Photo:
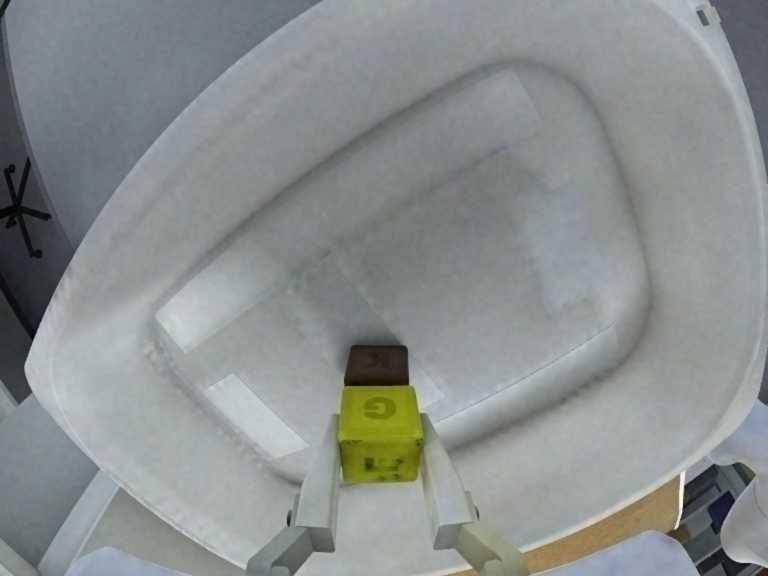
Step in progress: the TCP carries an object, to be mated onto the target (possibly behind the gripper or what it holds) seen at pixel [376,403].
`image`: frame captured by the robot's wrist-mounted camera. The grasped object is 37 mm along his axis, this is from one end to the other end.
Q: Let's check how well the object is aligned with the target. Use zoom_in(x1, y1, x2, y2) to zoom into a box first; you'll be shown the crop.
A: zoom_in(320, 290, 510, 480)
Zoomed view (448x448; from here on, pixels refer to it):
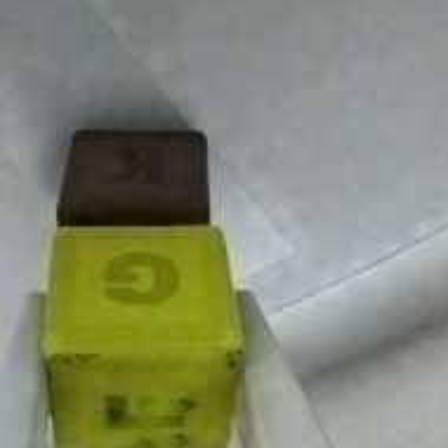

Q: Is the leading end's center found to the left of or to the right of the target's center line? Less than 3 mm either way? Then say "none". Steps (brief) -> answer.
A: Leading end at (138, 282), target at (133, 268)
Gap along the axis ≈ 12.6 mm
Pushed straight on, it lands at (140, 245)
Its miss has a component of 5.2 px to the right
Scale that way ≈ 4.16 px/mm
Offset = 5.2 / 4.16 = 1.2 mm
So: none

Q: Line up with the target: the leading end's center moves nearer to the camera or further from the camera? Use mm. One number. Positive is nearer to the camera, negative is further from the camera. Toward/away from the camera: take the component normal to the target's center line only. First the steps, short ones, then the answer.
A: Leading end at (138, 282), target at (133, 268)
Gap along the axis ≈ 12.6 mm
Pushed straight on, it lands at (140, 245)
Its miss has a component of 23.4 px nearer to the camera
Scale that way ≈ 3.0 px/mm
Offset = 23.4 / 3.0 = 7.8 mm
So: -7.8
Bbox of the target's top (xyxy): [56, 211, 208, 318]
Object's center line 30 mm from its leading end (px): (142, 384)
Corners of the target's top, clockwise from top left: (56, 211), (208, 214), (203, 318), (67, 314)
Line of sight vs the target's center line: 44°
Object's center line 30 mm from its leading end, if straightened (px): (131, 385)
